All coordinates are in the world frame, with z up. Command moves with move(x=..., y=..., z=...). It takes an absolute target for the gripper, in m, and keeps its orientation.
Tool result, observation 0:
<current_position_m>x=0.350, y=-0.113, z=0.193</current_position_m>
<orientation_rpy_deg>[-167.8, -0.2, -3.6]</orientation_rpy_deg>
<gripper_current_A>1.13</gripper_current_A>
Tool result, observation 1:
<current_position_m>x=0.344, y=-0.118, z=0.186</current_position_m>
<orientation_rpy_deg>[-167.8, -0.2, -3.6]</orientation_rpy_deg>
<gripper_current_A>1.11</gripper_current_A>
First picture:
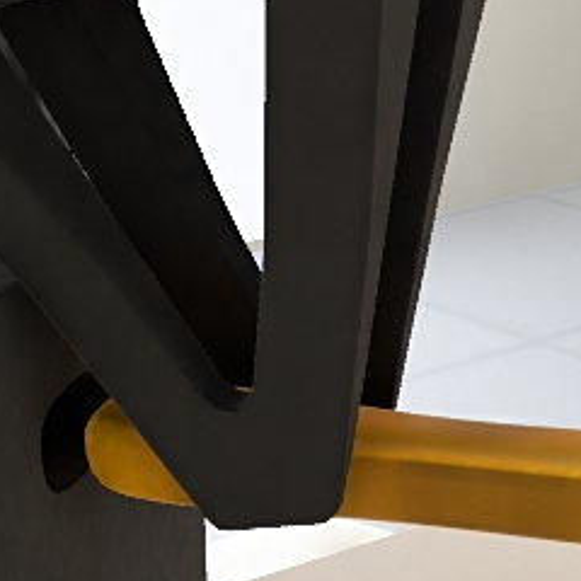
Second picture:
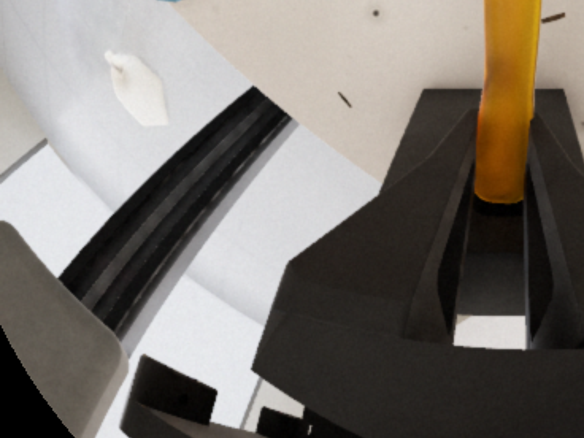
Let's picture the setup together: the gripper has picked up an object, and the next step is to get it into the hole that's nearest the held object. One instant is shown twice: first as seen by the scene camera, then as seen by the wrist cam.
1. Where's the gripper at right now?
x=0.344, y=-0.118, z=0.186
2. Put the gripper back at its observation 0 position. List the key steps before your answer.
Now at x=0.344, y=-0.118, z=0.186
Move by x=0.006, y=0.005, z=0.007
x: 0.344 + 0.006 = 0.350
y: -0.118 + 0.005 = -0.113
z: 0.186 + 0.007 = 0.193
Answer: move(x=0.350, y=-0.113, z=0.193)
